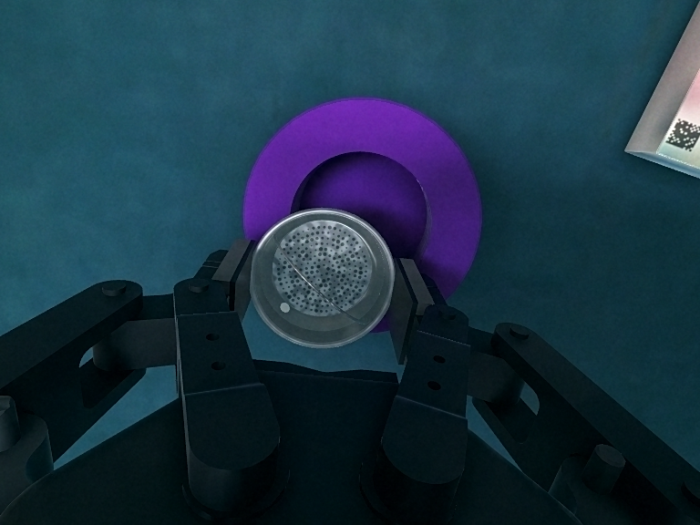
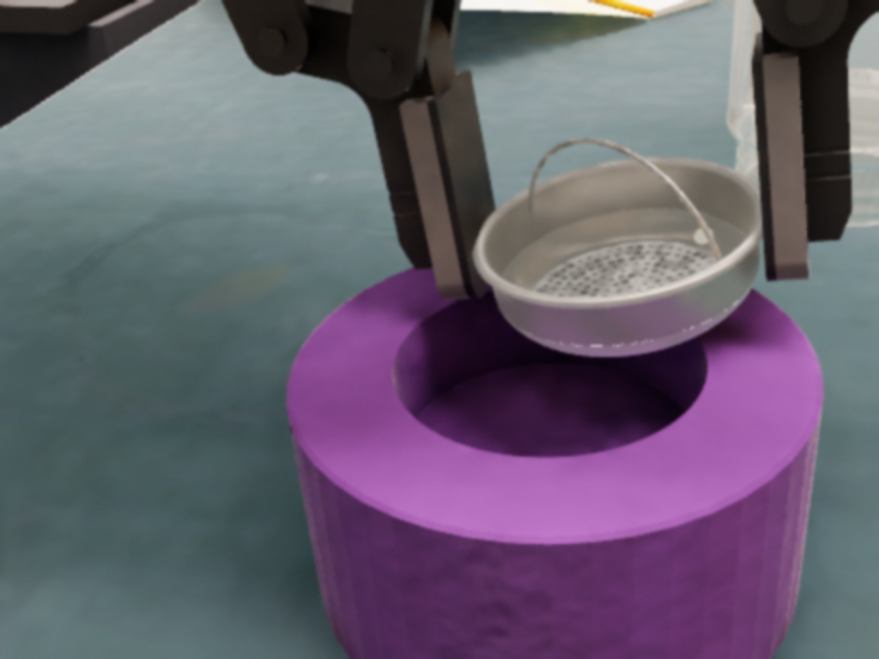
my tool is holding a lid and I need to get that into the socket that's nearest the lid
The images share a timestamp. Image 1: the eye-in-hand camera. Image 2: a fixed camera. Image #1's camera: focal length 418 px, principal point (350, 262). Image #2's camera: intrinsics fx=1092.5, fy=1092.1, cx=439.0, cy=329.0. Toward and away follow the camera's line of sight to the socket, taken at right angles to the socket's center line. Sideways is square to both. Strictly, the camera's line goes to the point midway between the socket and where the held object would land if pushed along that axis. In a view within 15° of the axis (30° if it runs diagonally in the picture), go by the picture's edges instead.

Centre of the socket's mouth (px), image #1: (359, 225)
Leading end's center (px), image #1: (322, 269)
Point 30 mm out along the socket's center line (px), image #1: (354, 244)
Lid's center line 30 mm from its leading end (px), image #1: (323, 295)
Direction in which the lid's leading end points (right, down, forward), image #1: [-0.07, -0.26, 0.96]
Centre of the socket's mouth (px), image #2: (547, 360)
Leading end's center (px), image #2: (628, 295)
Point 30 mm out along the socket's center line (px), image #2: (542, 201)
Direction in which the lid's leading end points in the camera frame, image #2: [0.23, 0.83, 0.52]
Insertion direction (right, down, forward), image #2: [0.08, 0.85, 0.52]
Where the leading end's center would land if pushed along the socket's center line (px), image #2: (628, 308)
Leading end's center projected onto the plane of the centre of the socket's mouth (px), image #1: (323, 267)
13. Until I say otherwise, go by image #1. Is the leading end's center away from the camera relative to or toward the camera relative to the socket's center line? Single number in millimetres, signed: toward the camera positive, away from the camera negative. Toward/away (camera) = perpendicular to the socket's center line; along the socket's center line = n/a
-21
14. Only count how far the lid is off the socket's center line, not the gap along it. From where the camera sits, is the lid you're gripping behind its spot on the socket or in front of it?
Behind
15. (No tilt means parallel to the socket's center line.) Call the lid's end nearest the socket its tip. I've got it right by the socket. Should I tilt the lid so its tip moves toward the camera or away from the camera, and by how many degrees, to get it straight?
Tip toward the camera, 5°
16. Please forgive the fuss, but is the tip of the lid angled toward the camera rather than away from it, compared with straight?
No
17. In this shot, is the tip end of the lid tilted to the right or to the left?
It's tilted to the left.
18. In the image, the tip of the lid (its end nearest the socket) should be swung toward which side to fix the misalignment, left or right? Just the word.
right
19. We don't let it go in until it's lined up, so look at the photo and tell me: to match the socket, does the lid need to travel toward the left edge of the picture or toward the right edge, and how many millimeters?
Toward the right edge, 7 mm
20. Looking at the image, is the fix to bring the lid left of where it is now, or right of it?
The fix is to bring it right.
